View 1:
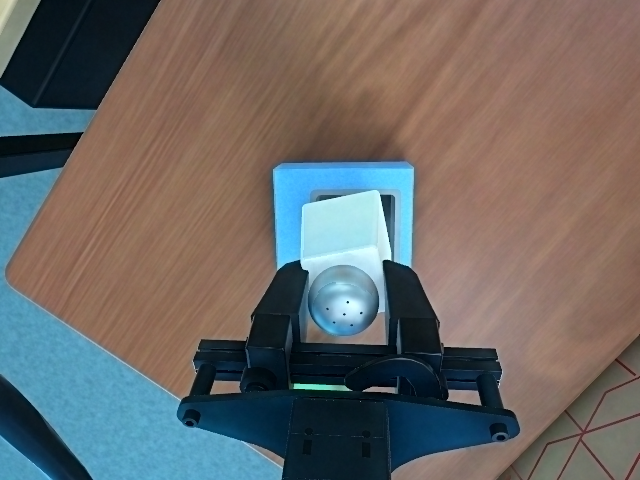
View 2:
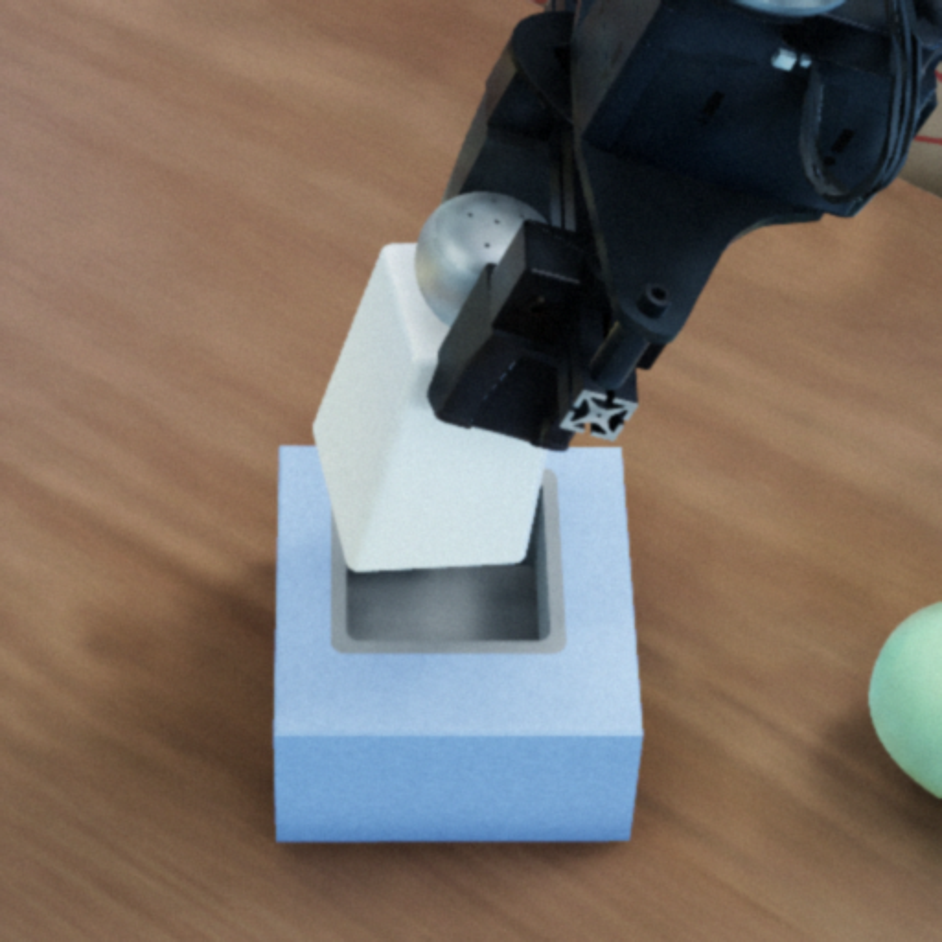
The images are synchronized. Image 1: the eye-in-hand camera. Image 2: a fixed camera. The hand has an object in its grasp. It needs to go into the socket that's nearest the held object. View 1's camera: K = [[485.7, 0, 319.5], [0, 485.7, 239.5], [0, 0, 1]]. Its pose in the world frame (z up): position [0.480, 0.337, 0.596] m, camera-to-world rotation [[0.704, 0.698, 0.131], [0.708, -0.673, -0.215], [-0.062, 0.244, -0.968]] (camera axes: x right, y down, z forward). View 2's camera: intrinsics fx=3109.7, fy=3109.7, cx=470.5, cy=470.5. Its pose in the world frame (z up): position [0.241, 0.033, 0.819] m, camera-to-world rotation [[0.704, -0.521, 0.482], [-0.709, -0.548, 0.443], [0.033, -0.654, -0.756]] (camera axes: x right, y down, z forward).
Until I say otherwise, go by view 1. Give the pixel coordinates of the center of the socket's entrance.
[355, 231]

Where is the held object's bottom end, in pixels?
[347, 230]

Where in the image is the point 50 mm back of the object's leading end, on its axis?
[346, 280]

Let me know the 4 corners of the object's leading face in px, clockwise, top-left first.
[301, 204], [378, 188], [391, 255], [318, 268]

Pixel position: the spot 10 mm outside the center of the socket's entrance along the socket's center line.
[355, 236]

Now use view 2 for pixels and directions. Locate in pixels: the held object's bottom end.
[416, 495]

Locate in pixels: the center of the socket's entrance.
[446, 558]

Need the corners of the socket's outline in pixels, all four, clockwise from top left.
[346, 478], [542, 479], [550, 641], [346, 640]

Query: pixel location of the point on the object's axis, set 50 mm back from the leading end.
[469, 316]

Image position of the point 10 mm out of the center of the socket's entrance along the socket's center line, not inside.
[448, 525]

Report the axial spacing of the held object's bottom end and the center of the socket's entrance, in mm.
24 mm

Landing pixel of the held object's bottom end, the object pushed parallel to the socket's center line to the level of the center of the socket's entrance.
[414, 574]

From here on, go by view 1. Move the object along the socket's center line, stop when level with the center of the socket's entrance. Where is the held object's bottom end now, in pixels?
[347, 219]

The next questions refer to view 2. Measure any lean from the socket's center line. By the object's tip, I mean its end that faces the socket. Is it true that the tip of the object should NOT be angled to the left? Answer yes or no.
yes

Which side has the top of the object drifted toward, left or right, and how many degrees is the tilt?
Right, 10°

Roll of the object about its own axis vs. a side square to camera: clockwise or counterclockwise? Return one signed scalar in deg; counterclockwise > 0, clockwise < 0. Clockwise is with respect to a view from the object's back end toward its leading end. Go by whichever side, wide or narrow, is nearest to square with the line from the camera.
25

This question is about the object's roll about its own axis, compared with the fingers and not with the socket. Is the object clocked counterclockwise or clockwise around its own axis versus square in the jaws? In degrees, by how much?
Counterclockwise, 12°

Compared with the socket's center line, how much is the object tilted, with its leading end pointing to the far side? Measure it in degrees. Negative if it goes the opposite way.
0

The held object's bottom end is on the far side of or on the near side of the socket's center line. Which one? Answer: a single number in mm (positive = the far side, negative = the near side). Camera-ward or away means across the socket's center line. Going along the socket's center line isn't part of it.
-4

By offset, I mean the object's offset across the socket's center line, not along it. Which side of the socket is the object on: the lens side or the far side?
the lens side

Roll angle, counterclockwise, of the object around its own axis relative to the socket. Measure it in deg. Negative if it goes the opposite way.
12

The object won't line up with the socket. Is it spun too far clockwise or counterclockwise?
It's spun 12° too far counterclockwise.
